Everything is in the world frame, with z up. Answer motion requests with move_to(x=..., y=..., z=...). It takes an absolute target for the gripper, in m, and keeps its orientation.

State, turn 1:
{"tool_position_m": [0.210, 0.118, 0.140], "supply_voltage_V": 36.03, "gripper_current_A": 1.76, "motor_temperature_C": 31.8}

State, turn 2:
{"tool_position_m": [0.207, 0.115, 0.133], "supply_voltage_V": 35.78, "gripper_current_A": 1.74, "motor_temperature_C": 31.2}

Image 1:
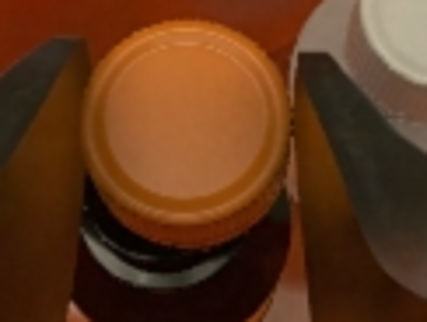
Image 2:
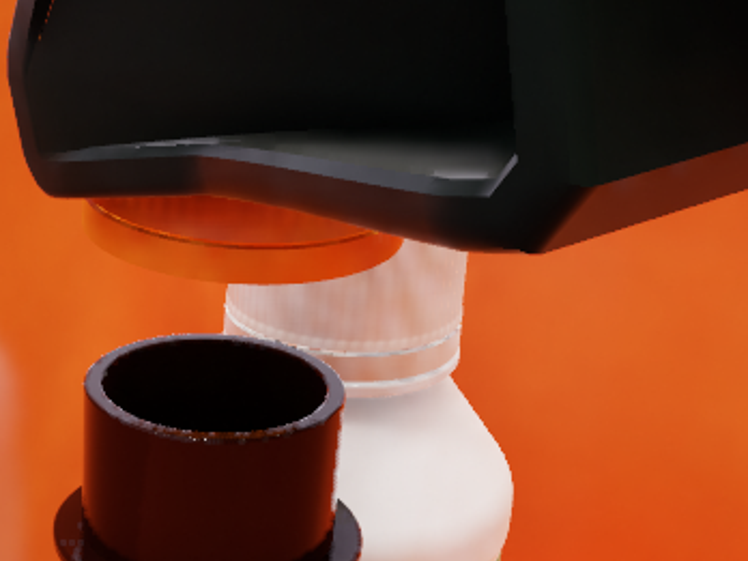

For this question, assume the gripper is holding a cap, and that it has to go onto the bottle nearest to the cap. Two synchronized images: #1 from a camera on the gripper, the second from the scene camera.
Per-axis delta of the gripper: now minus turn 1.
[-0.003, -0.003, -0.007]
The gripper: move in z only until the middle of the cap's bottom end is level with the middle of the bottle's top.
move_to(x=0.207, y=0.115, z=0.120)
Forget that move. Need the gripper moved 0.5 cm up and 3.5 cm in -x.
move_to(x=0.172, y=0.115, z=0.138)
